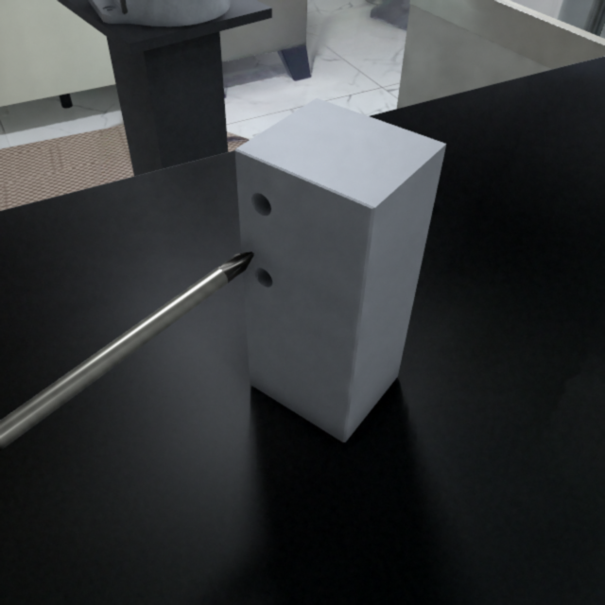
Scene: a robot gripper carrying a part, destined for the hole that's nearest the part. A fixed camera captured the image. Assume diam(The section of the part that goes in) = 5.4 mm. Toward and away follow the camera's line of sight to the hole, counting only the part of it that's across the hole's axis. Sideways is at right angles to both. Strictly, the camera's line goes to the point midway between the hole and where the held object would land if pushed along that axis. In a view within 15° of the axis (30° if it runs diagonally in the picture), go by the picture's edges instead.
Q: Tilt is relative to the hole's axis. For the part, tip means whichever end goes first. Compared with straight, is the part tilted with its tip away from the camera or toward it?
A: It's tilted with its tip toward the camera.
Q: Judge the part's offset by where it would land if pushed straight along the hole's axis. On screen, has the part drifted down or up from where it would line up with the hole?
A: Up
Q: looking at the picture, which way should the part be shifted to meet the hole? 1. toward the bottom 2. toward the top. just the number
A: 1
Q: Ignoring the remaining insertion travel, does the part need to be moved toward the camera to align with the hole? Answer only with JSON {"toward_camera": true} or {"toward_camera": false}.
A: {"toward_camera": false}
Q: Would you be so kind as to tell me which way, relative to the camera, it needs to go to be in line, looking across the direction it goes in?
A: Away from the camera
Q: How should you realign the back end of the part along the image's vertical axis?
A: Tilt it down
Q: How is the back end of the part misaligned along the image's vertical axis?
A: Tilted up
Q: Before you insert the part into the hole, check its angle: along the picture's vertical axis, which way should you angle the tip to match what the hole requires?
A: Up
